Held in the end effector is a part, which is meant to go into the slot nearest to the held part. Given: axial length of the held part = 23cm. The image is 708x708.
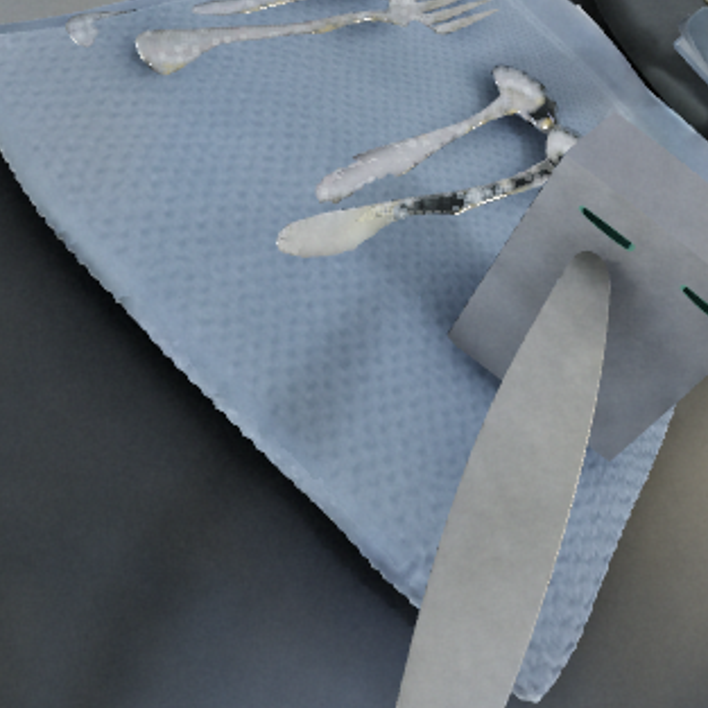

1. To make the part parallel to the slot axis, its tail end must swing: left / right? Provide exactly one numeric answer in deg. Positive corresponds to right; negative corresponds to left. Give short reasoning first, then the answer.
Leading end at (595, 254)
50 mm back along its center line: (540, 431)
If it were straight, that would be at (496, 387)
The difference has a component of 43.0 px right
At about 6.02 px/mm, that's 43.0 / 6.02 = 7.1 mm
Its tail end leans asin(7.1 / 50) = 8° that way, so its leading end points left
So: -8

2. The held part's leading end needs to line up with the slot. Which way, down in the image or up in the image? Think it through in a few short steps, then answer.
Leading end at (595, 254), slot at (605, 228)
Gap along the axis ≈ 2.6 mm
Pushed straight in, it lands at (598, 249)
Its miss has a component of 22.0 px down in the image
Scale that way ≈ 4.18 px/mm
Offset = 22.0 / 4.18 = 5.3 mm
So: up

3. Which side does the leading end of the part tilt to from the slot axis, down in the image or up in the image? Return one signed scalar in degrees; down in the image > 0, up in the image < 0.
-9
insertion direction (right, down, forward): [0.40, -0.60, 0.70]
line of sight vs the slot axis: 29°
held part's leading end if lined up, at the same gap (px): (602, 233)
